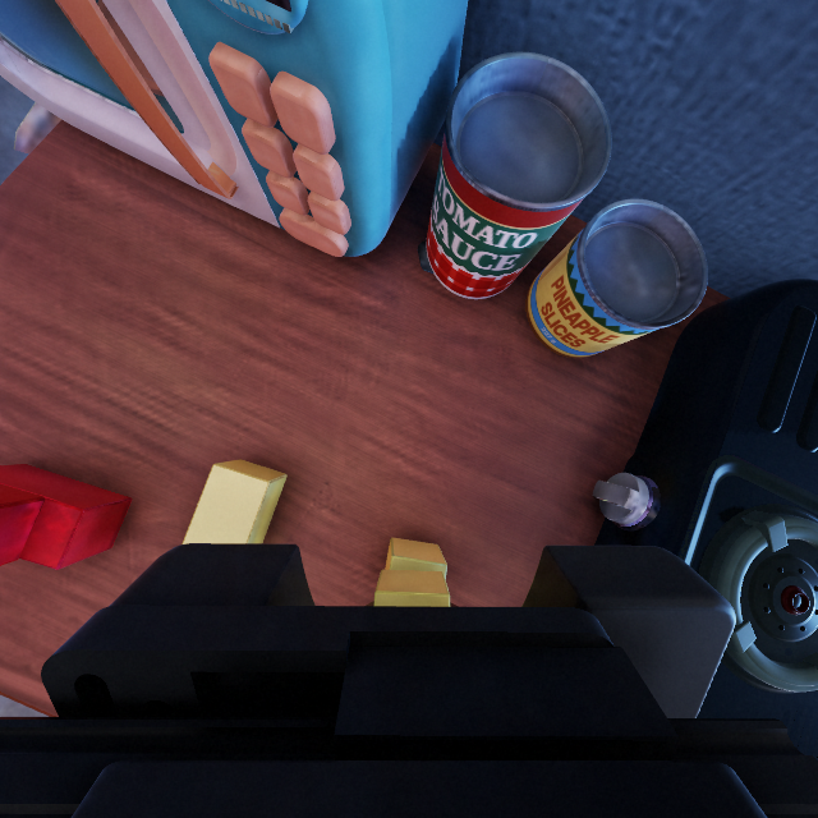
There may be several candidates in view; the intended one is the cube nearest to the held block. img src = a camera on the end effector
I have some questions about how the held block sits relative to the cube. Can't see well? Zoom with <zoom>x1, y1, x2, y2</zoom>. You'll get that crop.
<zoom>350, 540, 490, 680</zoom>
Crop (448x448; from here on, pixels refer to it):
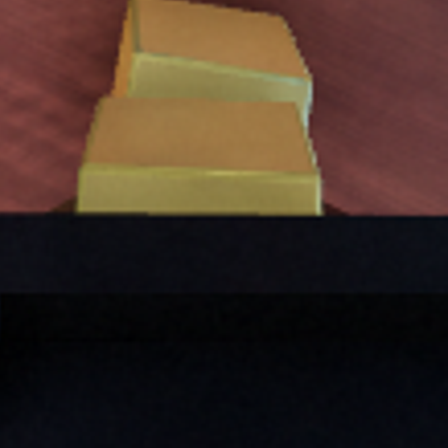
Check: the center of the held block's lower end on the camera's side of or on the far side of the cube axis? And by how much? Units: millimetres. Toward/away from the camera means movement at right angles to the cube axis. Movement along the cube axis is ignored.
far side, 2.3 mm
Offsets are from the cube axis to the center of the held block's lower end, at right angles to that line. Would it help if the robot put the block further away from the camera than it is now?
No
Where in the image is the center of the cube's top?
(208, 163)
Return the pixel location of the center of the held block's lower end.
(195, 201)
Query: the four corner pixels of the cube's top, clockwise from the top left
(132, 51), (316, 78), (285, 276), (97, 250)
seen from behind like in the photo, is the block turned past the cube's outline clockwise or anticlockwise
anticlockwise
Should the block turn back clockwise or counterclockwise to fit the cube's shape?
clockwise
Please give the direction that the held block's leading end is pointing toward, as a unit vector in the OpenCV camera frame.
[0.00, 0.19, 0.98]
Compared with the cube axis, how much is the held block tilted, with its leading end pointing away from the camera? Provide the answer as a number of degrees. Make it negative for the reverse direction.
7
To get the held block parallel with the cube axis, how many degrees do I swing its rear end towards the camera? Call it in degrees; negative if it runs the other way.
-7
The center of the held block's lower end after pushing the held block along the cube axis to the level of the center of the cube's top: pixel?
(192, 182)
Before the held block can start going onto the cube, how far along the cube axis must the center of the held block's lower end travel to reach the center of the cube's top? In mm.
5.4 mm
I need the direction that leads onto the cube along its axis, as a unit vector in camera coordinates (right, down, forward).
[-0.08, 0.08, 0.99]
